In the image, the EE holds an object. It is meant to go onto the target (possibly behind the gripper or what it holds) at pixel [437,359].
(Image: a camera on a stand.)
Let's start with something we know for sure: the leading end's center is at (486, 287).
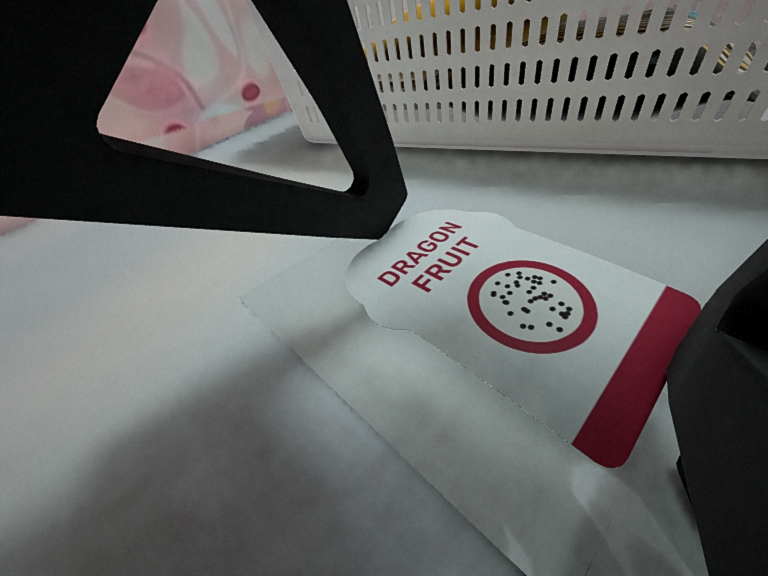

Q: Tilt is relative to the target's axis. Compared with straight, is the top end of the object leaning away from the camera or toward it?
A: Toward

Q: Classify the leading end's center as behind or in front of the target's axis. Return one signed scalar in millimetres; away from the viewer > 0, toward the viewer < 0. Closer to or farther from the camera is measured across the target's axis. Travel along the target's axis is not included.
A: 4.5

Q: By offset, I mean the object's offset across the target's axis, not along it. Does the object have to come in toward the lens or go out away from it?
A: in

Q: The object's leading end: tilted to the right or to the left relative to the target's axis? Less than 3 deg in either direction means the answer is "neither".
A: neither

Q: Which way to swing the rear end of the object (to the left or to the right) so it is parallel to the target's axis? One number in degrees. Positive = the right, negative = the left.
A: 1.1

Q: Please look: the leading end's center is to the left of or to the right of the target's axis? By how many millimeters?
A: 10.6 mm right
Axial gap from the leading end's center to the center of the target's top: 20.2 mm
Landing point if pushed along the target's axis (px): (480, 348)
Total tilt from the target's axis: 6.6 deg
